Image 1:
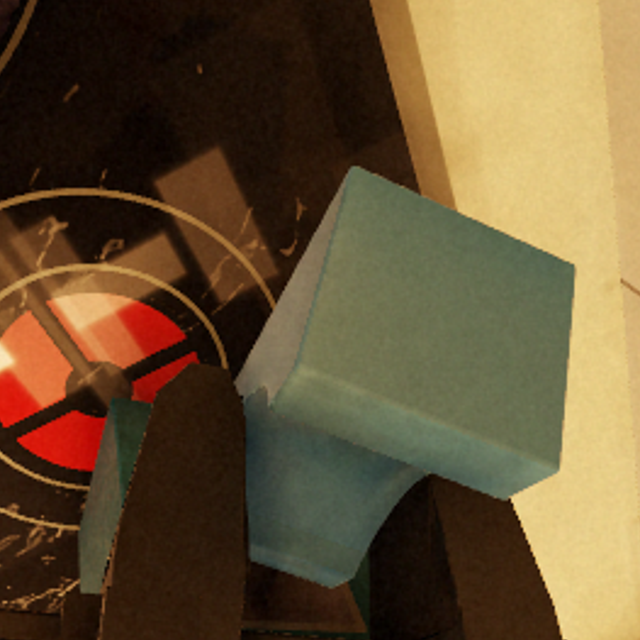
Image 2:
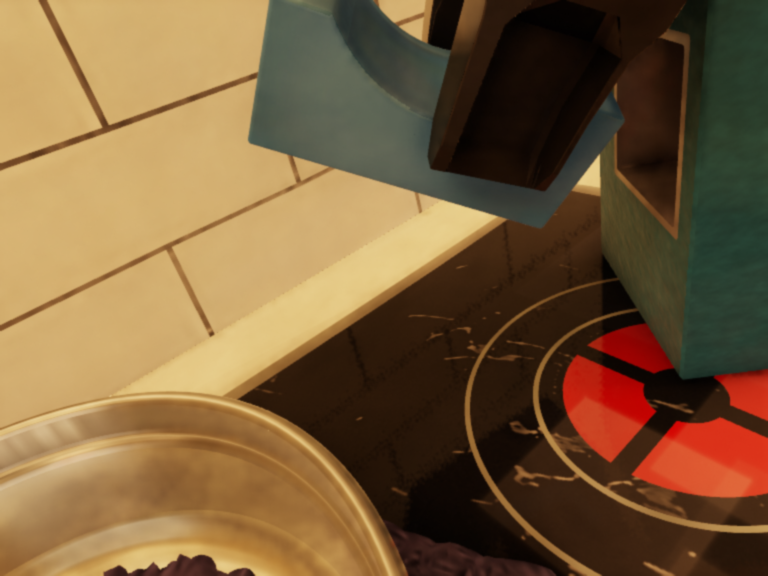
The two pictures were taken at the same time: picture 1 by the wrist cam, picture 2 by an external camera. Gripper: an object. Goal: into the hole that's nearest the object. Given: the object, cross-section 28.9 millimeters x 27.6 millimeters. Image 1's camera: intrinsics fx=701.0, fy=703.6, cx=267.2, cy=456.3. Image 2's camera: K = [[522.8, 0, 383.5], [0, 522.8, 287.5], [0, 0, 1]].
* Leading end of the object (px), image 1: [276, 493]
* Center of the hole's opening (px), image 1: [252, 553]
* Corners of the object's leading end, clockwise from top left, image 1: [223, 401], [362, 454], [333, 589], [179, 537]
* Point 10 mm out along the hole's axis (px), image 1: [268, 515]
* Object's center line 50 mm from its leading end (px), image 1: [400, 363]
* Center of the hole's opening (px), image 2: [643, 120]
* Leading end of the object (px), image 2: [566, 137]
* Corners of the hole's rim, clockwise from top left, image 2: [616, 23], [684, 45], [673, 228], [616, 168]
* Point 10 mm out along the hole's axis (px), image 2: [592, 130]
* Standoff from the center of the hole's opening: 15.3 mm
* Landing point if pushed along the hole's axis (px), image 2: [643, 122]
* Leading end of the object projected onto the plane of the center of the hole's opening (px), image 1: [250, 552]

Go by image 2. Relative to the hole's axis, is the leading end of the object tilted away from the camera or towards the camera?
Away

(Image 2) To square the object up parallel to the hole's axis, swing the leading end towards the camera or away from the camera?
Towards

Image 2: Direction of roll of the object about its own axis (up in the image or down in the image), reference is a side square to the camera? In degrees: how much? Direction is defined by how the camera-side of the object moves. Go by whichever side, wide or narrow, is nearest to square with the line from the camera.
Down, 27°

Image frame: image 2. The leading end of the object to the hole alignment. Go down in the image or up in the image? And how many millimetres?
Up, 0.4 mm

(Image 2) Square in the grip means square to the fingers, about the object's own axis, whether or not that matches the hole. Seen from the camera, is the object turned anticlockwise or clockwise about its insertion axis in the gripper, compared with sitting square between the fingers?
Clockwise

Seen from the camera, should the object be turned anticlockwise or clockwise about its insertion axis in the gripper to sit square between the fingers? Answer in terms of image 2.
Anticlockwise

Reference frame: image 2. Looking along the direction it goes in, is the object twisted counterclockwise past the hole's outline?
No.

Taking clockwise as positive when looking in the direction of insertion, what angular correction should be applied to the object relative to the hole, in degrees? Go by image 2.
-18°
